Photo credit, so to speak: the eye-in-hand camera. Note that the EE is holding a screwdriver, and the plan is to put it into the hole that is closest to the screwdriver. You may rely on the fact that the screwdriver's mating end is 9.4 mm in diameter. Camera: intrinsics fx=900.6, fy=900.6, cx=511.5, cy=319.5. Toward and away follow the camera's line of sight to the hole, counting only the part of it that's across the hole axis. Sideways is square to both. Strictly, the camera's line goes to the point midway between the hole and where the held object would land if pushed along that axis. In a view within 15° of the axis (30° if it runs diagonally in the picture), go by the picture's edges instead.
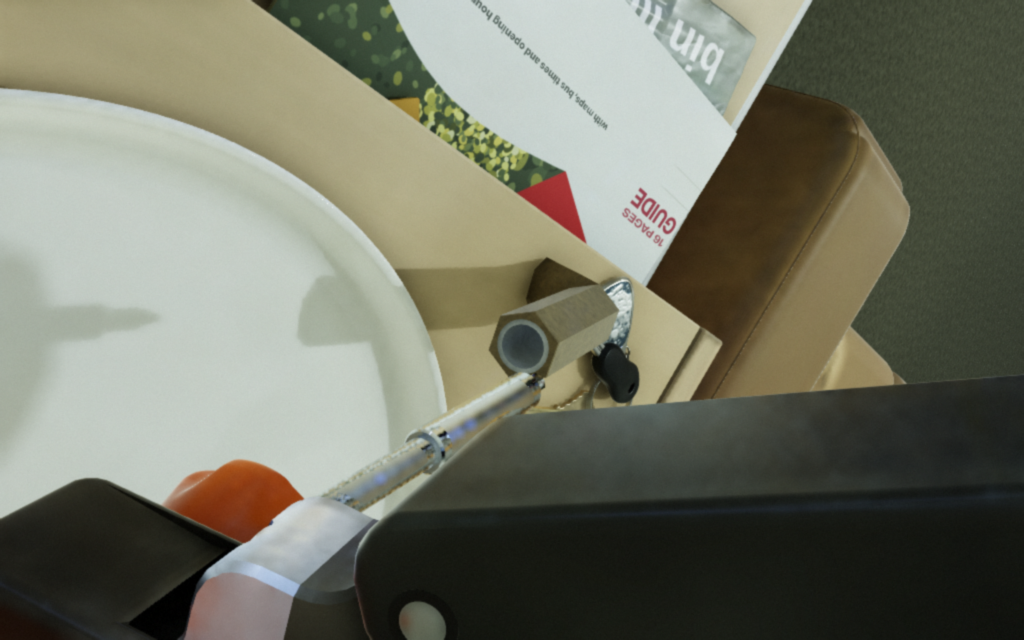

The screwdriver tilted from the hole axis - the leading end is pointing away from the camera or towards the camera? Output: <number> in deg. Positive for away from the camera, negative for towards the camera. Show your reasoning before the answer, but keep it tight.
If it were straight, the screwdriver would be seen about 25° from end-on
It's seen about 28° from end-on
Its tail end leans 28 - 25 = 3° away from the camera, so its leading end points towards the camera
=> -3

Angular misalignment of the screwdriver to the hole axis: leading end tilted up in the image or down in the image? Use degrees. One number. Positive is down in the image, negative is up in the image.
0

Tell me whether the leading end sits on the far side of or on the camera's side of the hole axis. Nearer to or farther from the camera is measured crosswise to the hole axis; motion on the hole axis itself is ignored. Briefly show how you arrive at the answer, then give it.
Leading end at (542, 379), hole at (522, 346)
Gap along the axis ≈ 27.4 mm
Pushed straight in, it lands at (578, 357)
Its miss has a component of 43.3 px towards the camera
Scale that way ≈ 3.24 px/mm
Offset = 43.3 / 3.24 = 13.4 mm
=> camera's side

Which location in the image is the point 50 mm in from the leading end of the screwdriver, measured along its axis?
(442, 440)

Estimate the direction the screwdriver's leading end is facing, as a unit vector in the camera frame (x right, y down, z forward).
[0.43, -0.19, 0.88]

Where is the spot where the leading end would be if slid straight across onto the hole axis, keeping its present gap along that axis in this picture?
(481, 367)

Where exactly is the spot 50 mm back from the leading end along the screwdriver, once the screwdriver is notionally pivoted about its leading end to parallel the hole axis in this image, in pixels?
(451, 435)
